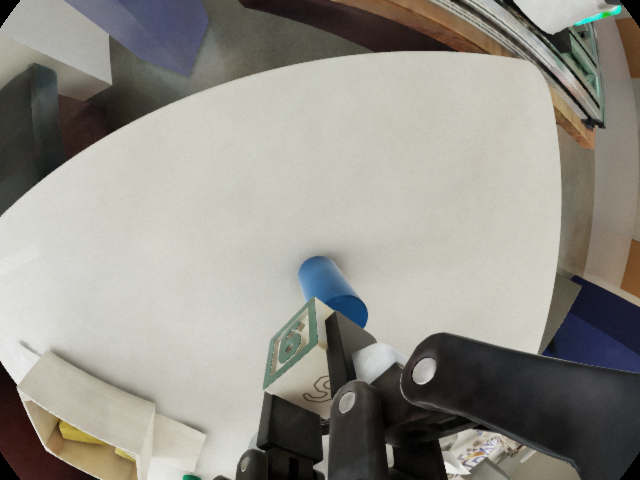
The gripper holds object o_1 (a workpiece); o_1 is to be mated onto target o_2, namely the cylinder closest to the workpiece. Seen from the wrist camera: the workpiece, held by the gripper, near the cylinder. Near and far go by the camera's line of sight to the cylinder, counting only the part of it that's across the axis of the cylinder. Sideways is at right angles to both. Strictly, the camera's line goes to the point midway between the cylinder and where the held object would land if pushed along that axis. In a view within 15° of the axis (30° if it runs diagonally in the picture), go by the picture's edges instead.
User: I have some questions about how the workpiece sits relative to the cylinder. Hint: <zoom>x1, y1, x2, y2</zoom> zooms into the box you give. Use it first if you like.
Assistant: <zoom>170, 220, 400, 450</zoom>
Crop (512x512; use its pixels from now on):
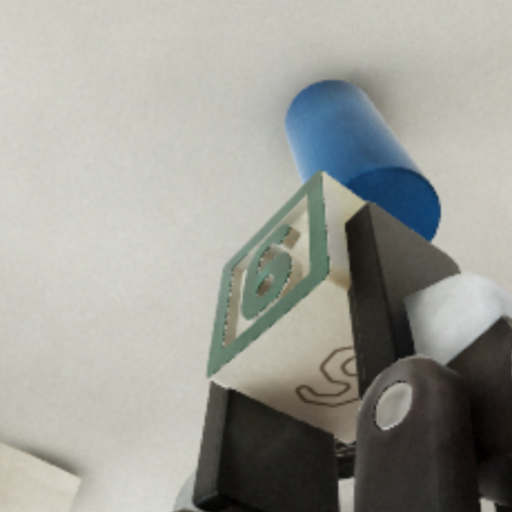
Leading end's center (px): x=329, y=259
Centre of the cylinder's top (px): x=382, y=225
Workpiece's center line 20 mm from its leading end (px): x=336, y=330
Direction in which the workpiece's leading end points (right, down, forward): [-0.06, -0.29, 0.95]
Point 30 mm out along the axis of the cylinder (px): x=427, y=310
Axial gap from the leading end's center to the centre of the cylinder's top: 15 mm
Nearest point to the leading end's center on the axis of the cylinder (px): x=402, y=263
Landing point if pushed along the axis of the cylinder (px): x=315, y=220

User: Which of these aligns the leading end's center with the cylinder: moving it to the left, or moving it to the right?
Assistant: Right

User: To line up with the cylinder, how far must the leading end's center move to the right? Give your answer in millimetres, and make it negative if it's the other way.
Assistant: 13

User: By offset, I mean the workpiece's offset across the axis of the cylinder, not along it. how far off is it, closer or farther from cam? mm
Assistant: closer, 9 mm

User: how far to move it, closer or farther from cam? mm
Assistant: farther, 9 mm

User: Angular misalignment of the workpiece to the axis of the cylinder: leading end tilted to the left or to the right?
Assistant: Right

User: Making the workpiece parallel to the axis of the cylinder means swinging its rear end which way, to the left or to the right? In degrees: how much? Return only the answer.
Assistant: 8.3° right
